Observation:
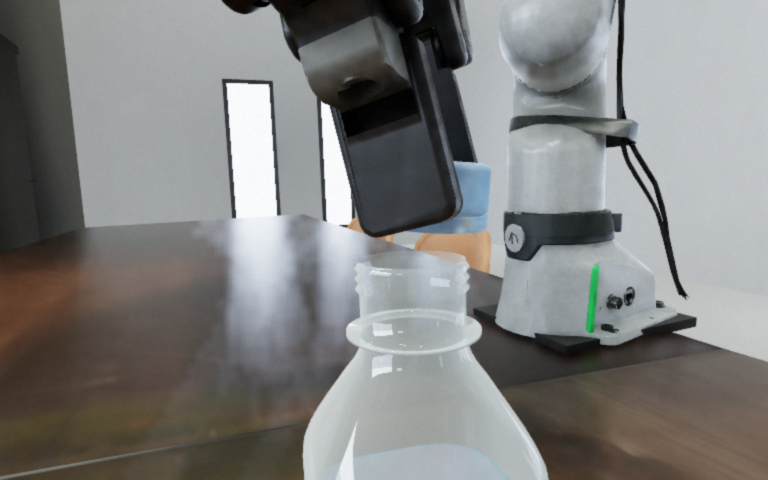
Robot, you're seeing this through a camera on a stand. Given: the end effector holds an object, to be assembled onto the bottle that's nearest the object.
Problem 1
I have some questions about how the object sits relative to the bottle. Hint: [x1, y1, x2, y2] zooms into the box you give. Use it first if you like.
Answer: [260, 160, 470, 370]
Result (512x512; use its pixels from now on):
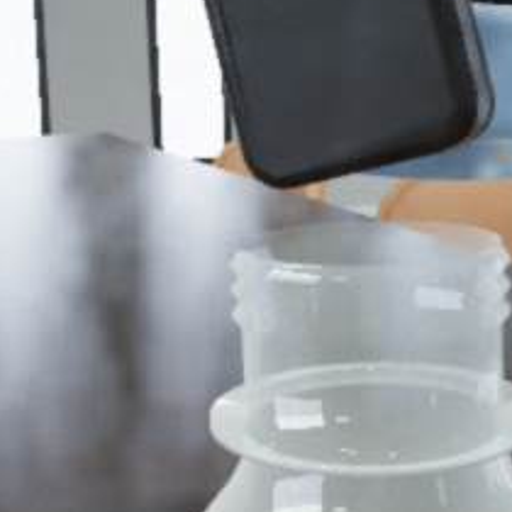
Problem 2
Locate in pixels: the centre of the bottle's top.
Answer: (369, 247)
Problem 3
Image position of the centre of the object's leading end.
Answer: (397, 157)
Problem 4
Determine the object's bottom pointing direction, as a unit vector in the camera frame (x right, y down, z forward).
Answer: [-0.06, 0.99, 0.16]
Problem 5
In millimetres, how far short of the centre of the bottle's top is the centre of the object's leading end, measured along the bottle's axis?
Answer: 8 mm
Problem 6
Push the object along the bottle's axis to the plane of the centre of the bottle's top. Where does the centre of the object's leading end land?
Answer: (399, 234)
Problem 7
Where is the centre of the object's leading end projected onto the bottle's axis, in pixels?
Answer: (367, 165)
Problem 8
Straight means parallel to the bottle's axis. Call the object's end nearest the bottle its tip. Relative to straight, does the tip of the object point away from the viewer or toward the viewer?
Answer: away
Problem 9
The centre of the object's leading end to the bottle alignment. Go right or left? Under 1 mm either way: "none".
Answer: Left
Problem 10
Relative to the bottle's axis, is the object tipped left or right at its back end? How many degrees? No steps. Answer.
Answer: 5.7° right
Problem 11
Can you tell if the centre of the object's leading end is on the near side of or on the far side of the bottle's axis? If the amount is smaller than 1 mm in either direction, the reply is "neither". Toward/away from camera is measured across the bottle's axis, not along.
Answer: Far side
